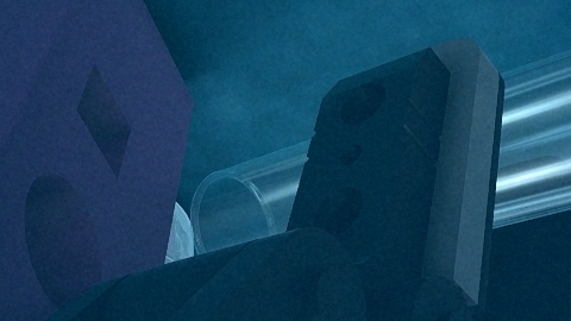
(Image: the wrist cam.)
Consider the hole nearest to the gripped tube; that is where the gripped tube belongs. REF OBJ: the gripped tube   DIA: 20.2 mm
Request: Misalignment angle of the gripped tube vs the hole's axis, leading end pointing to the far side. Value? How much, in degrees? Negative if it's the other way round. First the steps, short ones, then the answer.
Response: If it were straight, the gripped tube would be seen about 73° from end-on
It's seen about 49° from end-on
Its tail end leans 73 - 49 = 24° to the near side, so its leading end points to the far side
So: 24
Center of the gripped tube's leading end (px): [232, 230]
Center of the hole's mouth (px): [65, 244]
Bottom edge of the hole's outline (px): [83, 316]
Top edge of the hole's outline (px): [47, 172]
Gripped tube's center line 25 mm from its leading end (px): [355, 193]
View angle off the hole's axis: 64°
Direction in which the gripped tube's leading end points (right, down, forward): [-0.81, 0.29, 0.50]
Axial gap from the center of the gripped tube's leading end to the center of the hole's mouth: 28.8 mm
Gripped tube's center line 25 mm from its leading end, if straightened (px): [377, 190]
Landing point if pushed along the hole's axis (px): [72, 274]
